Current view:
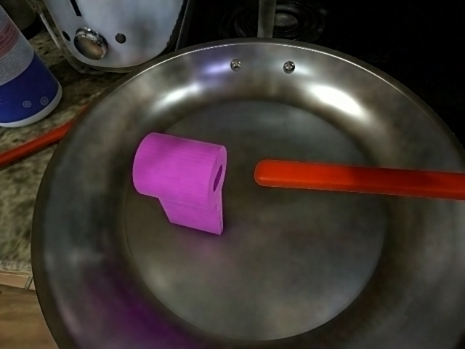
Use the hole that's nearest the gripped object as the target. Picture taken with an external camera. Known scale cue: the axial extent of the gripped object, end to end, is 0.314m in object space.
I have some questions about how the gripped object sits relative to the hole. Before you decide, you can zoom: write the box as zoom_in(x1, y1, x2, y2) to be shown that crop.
zoom_in(180, 70, 370, 260)
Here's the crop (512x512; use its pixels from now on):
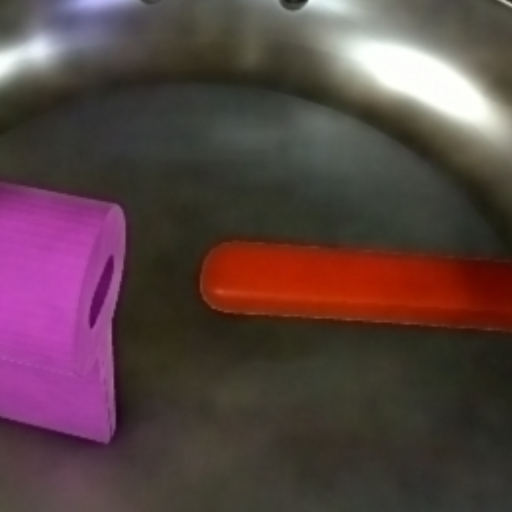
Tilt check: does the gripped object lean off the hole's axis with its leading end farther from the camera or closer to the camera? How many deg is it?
farther, 6°
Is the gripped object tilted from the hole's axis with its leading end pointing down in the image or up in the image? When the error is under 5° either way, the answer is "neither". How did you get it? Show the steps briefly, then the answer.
Leading end at (203, 274)
50 mm back along its center line: (452, 291)
If it were straight, that would be at (442, 323)
The difference has a component of 32.2 px up in the image
At about 4.95 px/mm, that's 32.2 / 4.95 = 6.5 mm
Its rear end leans asin(6.5 / 50) = 7° that way, so its leading end points down in the image
Final answer: down
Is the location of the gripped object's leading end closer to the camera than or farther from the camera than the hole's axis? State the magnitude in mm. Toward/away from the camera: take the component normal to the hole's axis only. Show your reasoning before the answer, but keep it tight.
Leading end at (203, 274), hole at (101, 291)
Gap along the axis ≈ 21.2 mm
Pushed straight in, it lands at (109, 255)
Its miss has a component of 0.1 px farther from the camera
Scale that way ≈ 0.97 px/mm
Offset = 0.1 / 0.97 = 0.1 mm
Final answer: farther, 0.1 mm
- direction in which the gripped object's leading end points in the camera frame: [-0.96, -0.07, 0.27]
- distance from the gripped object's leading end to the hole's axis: 8.2 mm
